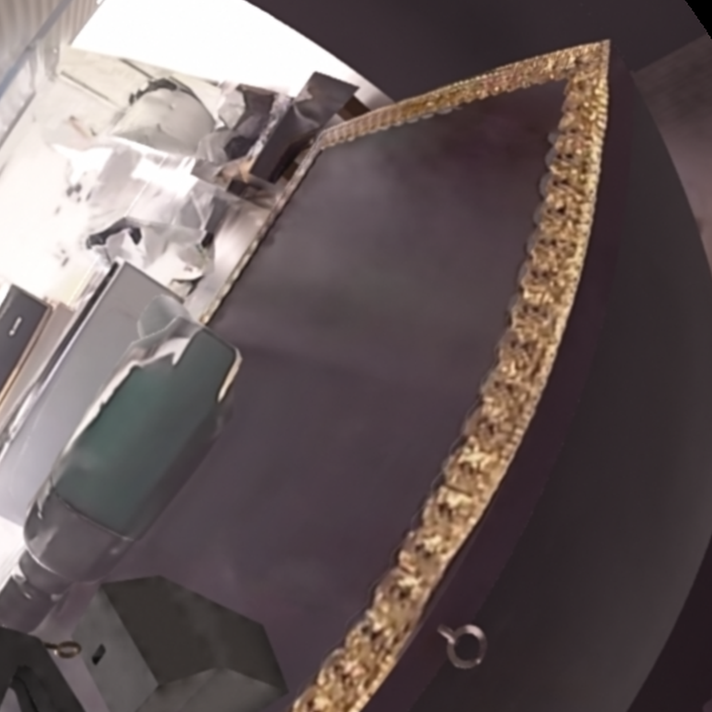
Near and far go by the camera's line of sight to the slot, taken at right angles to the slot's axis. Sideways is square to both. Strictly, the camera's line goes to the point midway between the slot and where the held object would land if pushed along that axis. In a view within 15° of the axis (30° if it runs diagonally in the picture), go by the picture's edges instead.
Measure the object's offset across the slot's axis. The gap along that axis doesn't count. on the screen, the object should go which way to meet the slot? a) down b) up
a
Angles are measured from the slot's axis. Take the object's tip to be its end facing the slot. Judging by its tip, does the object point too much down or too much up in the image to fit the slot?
down
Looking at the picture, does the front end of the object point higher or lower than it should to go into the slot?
lower
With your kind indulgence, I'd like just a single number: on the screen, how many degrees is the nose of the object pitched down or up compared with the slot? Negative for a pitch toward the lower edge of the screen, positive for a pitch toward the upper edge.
-21°
